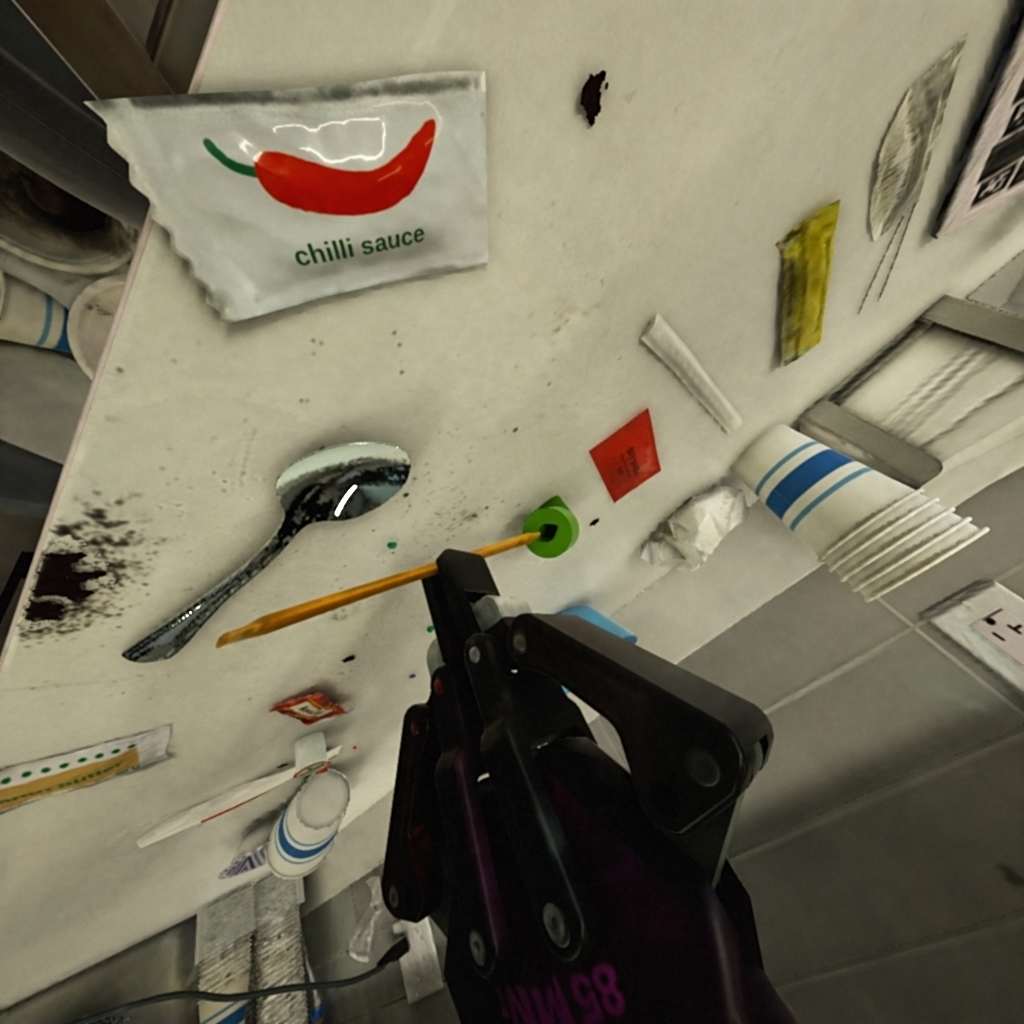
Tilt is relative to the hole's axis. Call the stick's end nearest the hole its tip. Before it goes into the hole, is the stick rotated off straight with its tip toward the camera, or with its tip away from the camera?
It's rotated with its tip toward the camera.
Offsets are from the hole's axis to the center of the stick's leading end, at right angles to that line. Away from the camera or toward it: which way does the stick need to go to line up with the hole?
toward
